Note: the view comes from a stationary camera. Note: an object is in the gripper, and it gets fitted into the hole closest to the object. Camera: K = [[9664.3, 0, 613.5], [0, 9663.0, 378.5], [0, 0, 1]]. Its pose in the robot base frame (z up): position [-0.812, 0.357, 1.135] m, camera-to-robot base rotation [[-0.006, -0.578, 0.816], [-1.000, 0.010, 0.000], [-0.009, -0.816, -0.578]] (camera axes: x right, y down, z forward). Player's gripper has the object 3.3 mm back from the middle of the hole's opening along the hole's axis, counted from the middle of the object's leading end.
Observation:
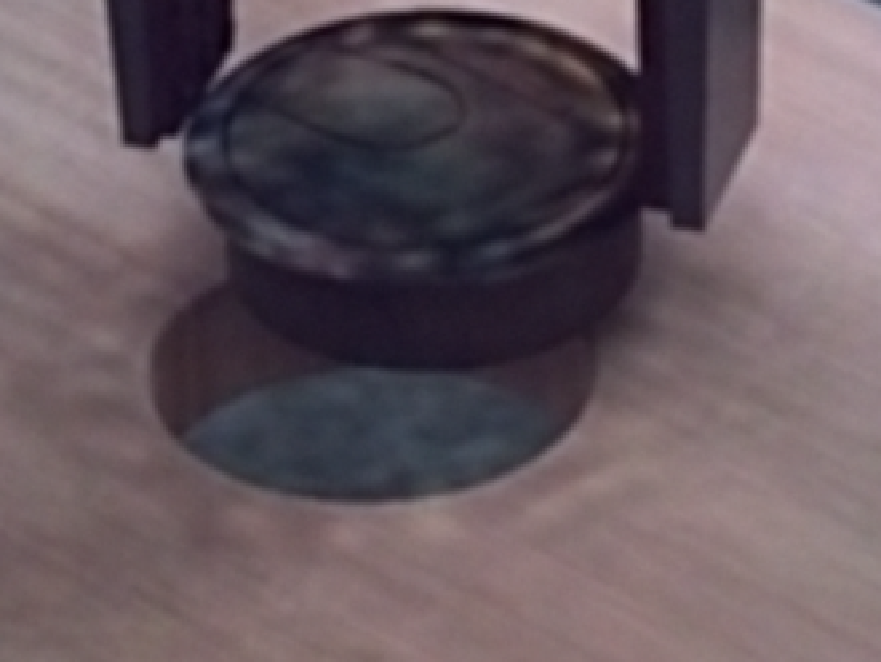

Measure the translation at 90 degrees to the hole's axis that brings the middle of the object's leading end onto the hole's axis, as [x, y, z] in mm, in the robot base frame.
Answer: [-15.5, 6.2, 0.0]
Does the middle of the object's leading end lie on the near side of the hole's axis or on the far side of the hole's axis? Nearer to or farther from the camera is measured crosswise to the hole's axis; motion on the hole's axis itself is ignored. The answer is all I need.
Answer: far side
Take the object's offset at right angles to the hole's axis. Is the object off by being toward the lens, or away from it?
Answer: Away from the lens, 15.3 mm.
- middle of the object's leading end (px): (434, 254)
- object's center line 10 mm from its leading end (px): (431, 172)
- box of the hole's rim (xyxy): [150, 244, 591, 499]
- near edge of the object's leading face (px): (438, 374)
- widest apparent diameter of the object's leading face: 417 px
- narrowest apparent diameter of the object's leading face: 235 px
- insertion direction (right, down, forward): [0.01, 0.82, 0.58]
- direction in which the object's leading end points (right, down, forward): [0.02, 0.82, 0.58]
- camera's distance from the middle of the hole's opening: 96.8 cm
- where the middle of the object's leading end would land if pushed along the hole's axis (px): (435, 280)
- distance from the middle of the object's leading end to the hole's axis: 16.7 mm
